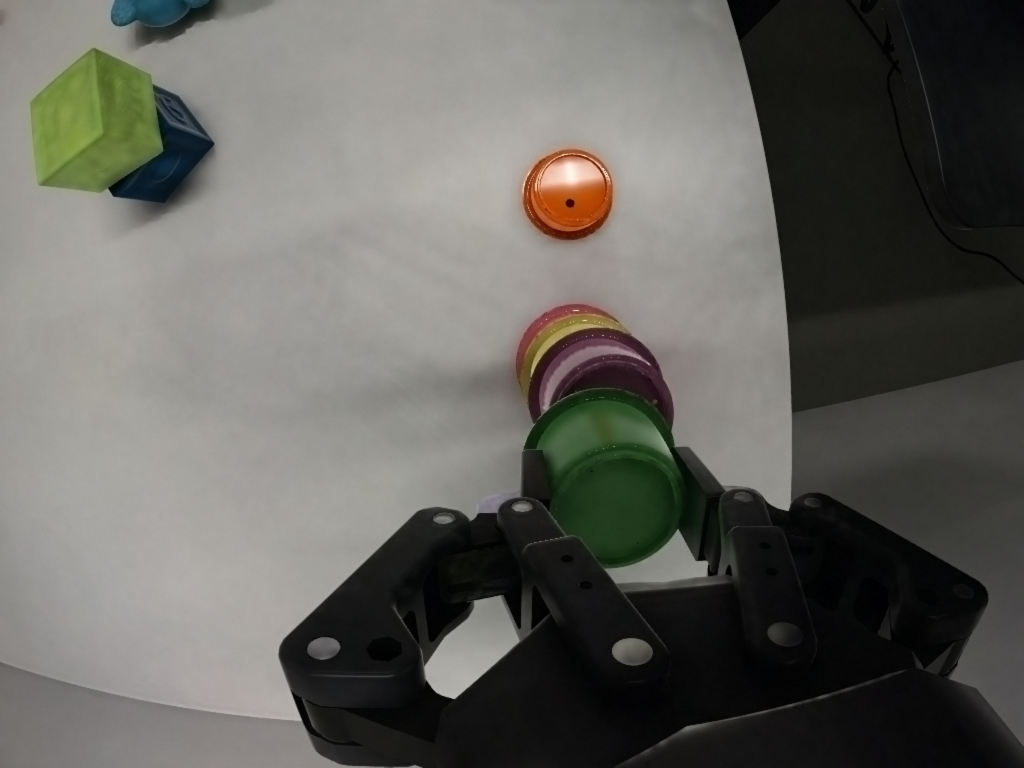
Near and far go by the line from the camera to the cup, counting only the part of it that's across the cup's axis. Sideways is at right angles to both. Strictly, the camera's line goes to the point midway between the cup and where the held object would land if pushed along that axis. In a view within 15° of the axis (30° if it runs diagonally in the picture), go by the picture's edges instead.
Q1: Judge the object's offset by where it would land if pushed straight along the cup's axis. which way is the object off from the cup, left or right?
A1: left
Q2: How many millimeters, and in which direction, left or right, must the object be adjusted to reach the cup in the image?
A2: 11.2 mm, right
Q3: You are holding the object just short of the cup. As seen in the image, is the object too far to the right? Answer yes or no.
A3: No
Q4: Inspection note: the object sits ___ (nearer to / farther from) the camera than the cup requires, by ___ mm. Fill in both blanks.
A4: Farther from, 8.6 mm
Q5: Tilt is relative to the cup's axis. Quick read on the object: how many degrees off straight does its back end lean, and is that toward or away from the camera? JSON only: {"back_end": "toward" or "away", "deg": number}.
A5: {"back_end": "away", "deg": 5}
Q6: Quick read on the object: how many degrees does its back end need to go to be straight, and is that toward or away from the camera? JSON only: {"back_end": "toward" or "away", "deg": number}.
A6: {"back_end": "toward", "deg": 5}
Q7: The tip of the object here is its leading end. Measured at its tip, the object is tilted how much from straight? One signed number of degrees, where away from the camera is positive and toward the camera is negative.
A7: -5°
